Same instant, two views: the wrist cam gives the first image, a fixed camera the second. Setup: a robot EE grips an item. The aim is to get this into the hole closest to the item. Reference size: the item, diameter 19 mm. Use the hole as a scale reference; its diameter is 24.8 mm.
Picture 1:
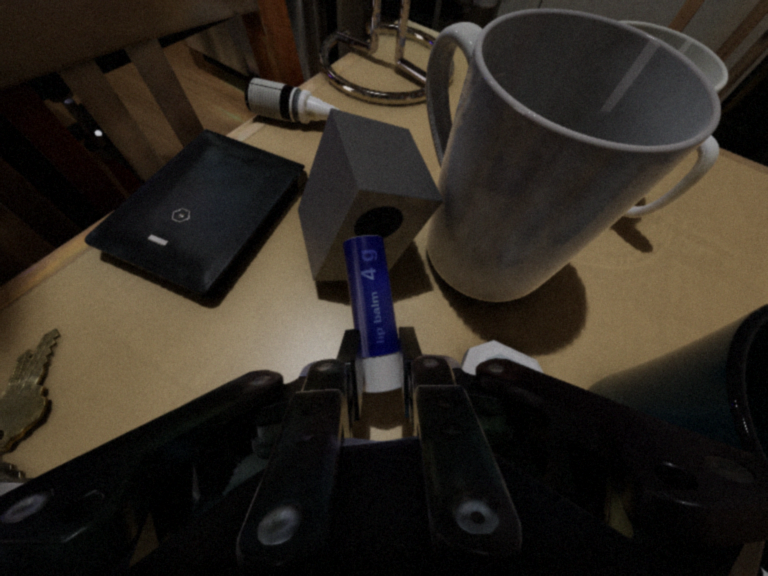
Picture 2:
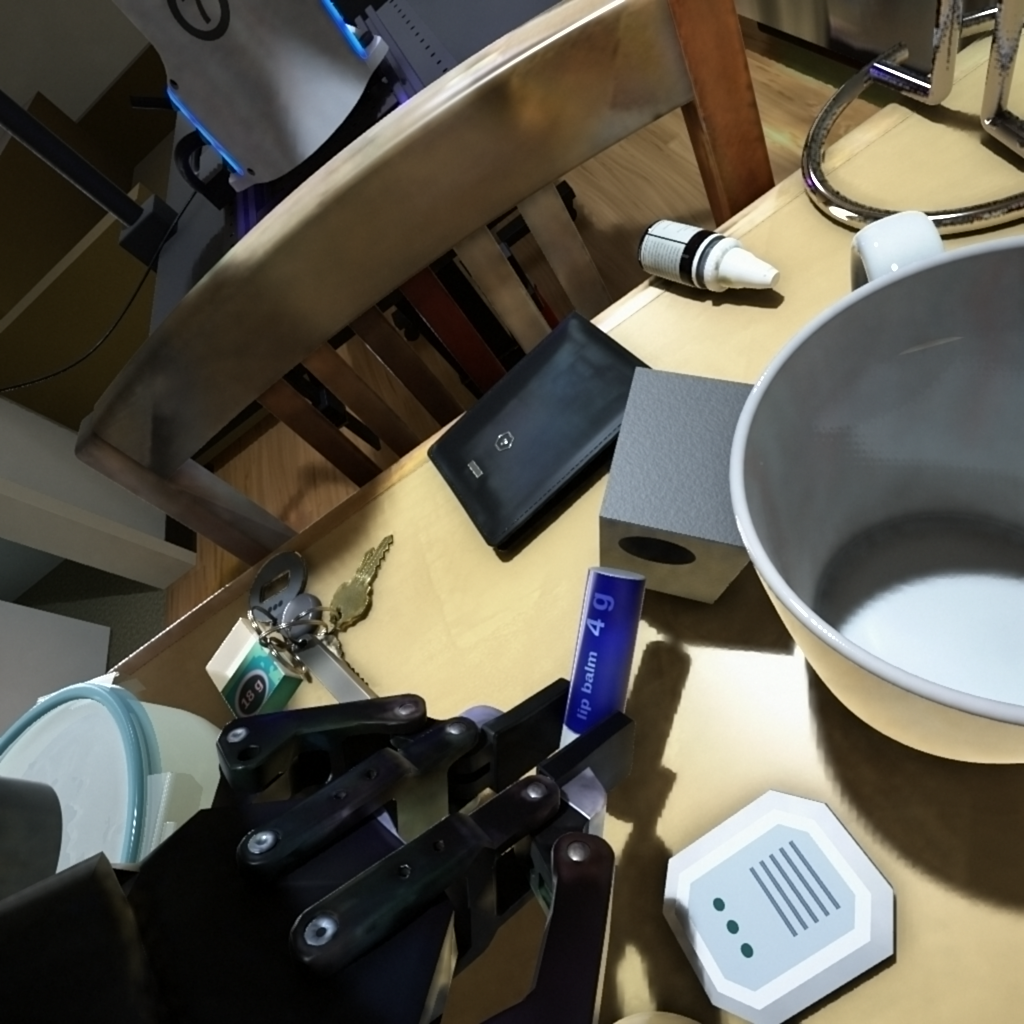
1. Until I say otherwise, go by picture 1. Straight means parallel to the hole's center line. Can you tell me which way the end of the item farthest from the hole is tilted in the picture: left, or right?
Left
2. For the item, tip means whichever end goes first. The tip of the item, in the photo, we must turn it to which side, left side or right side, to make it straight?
left
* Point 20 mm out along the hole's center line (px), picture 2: (643, 610)
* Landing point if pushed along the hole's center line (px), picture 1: (357, 225)
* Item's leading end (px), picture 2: (617, 571)
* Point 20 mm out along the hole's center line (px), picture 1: (390, 257)
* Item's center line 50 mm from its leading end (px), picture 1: (378, 349)
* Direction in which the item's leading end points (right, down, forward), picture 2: [0.15, -0.99, -0.04]
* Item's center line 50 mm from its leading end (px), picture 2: (593, 720)
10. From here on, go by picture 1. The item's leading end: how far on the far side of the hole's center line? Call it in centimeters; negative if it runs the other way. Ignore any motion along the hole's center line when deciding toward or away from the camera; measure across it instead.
-0.46
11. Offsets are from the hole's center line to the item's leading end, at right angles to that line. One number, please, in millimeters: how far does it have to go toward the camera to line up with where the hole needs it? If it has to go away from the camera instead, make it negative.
-4.6 mm
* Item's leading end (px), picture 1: (362, 240)
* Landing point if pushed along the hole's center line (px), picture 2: (623, 545)
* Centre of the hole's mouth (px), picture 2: (656, 551)
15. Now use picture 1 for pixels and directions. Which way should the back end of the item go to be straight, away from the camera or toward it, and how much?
Toward the camera, 20 degrees.
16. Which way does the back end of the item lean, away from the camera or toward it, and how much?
Away from the camera, 20 degrees.
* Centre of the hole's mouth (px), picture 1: (378, 224)
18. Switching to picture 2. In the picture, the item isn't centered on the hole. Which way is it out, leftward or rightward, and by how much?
Leftward, 10.5 mm
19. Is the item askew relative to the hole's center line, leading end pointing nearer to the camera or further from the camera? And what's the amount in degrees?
Nearer, 22°
